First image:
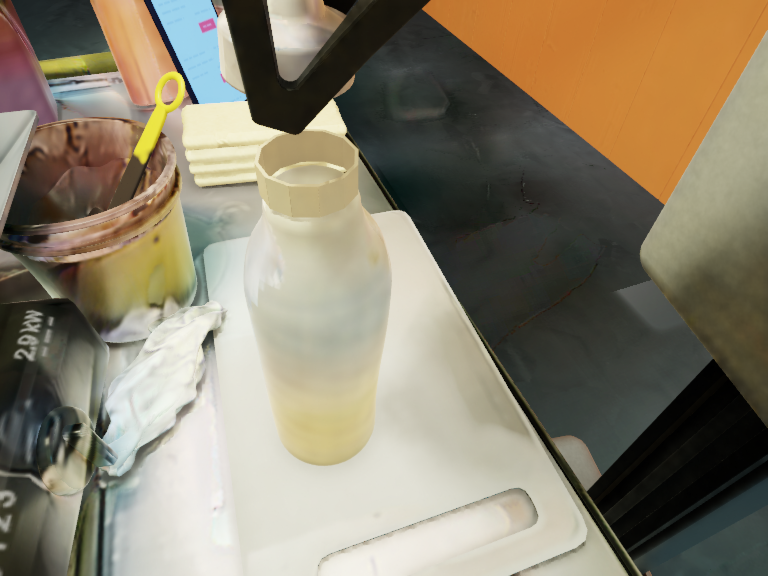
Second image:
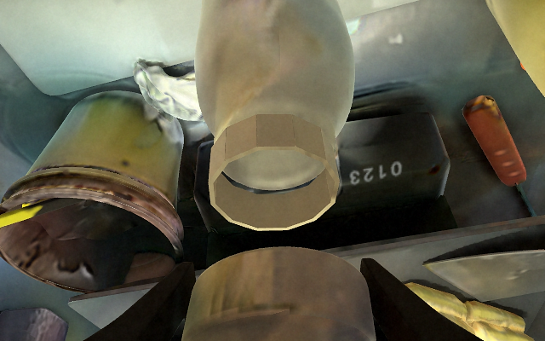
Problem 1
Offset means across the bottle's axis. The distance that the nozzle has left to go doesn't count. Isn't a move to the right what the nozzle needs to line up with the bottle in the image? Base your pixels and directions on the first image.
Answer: Yes
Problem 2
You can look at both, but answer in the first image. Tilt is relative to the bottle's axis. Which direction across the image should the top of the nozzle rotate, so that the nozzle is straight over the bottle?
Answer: Left
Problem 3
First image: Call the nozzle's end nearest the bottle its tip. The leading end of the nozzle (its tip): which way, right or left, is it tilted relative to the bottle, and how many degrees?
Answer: Left, 5°
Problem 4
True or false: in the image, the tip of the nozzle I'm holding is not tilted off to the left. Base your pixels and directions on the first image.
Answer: False
